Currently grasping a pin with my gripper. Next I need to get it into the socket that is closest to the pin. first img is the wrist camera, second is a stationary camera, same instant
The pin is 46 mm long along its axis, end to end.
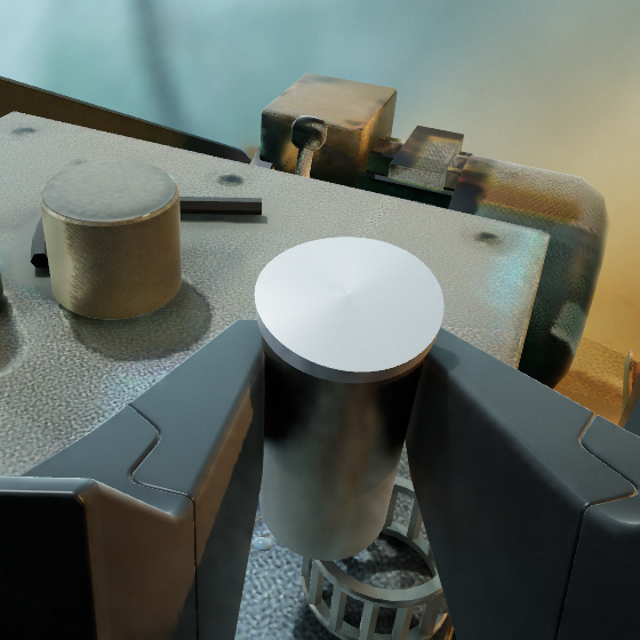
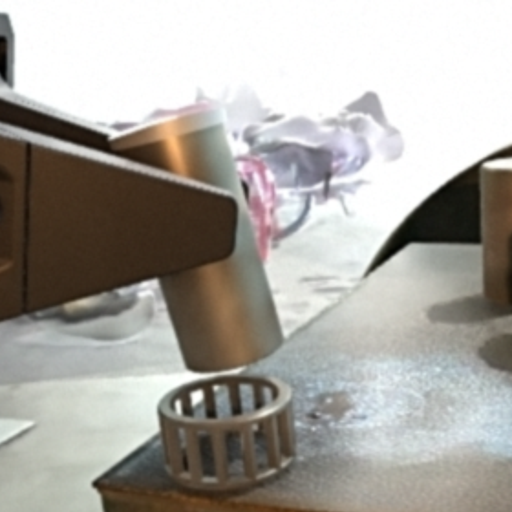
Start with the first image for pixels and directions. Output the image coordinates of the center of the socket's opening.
(384, 531)
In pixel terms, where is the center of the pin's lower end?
(322, 501)
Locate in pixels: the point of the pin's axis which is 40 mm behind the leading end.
(344, 328)
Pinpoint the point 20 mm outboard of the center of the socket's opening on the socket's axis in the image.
(402, 441)
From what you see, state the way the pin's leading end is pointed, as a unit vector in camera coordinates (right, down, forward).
[0.00, 0.72, 0.69]
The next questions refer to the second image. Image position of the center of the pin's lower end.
(235, 354)
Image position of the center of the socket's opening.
(224, 396)
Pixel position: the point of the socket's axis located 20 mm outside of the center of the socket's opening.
(212, 292)
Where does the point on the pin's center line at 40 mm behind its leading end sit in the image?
(175, 151)
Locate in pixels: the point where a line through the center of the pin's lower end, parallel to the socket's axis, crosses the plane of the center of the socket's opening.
(238, 376)
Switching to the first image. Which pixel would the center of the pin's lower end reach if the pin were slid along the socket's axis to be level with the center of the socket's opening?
(320, 520)
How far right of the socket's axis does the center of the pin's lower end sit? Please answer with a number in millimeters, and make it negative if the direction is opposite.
-10
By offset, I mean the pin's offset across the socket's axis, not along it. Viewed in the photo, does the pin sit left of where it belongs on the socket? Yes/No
Yes
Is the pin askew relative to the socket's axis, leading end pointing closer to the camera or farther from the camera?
farther
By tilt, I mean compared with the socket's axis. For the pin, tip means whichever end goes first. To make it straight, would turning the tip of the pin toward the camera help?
Yes
